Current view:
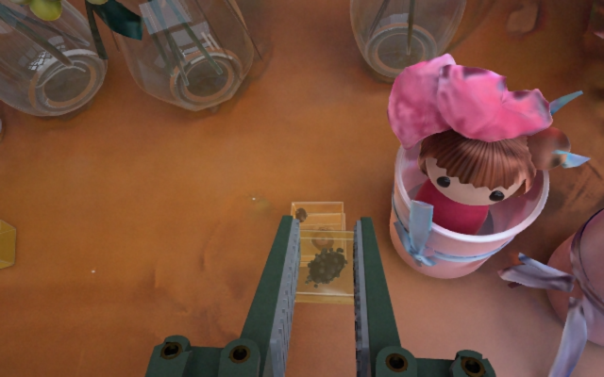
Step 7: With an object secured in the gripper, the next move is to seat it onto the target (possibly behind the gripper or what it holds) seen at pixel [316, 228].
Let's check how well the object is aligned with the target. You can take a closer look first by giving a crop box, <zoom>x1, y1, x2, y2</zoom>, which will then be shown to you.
<zoom>180, 87, 470, 377</zoom>
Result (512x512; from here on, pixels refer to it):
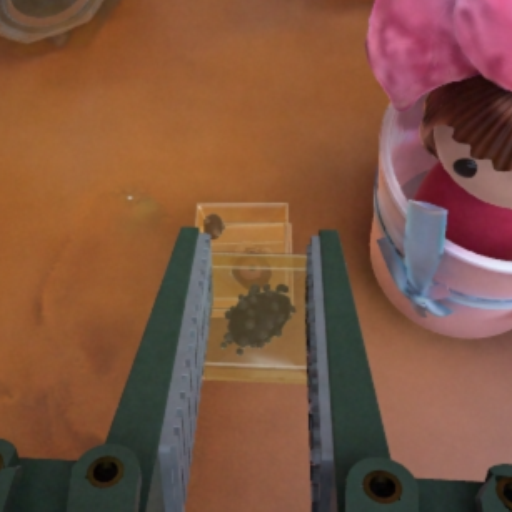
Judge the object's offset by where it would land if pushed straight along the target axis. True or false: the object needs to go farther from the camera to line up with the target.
True
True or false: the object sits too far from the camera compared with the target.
False
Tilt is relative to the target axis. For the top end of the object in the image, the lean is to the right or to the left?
right
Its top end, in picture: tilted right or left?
right
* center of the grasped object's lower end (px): x=259, y=323
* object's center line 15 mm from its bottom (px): x=257, y=308
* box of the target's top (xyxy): [190, 201, 288, 301]
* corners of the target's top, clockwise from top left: x=195, y=202, x=288, y=201, x=288, y=301, x=190, y=300
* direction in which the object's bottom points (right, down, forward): [0.08, 0.42, 0.90]
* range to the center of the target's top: 22.4 cm
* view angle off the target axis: 19 degrees
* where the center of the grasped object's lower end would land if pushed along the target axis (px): x=263, y=335
